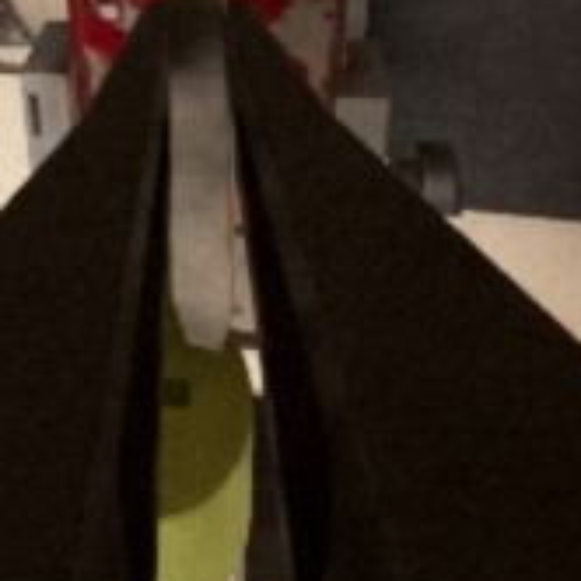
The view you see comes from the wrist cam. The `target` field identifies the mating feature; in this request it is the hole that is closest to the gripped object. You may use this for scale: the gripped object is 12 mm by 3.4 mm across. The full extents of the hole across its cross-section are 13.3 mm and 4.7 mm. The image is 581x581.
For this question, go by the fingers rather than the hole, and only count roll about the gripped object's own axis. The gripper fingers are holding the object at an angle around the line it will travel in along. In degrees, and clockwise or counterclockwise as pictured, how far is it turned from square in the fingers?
14 degrees, clockwise
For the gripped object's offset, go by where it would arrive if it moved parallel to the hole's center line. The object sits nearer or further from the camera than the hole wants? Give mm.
Further, 3.2 mm.
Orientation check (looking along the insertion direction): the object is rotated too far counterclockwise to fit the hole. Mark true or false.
False
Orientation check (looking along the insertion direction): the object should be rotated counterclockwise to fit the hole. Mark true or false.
True
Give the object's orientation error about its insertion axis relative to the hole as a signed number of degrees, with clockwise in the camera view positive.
9°
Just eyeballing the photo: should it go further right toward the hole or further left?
It should go further left.
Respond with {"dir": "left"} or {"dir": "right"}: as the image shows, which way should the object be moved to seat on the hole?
{"dir": "left"}
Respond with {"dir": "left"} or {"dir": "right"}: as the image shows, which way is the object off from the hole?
{"dir": "right"}
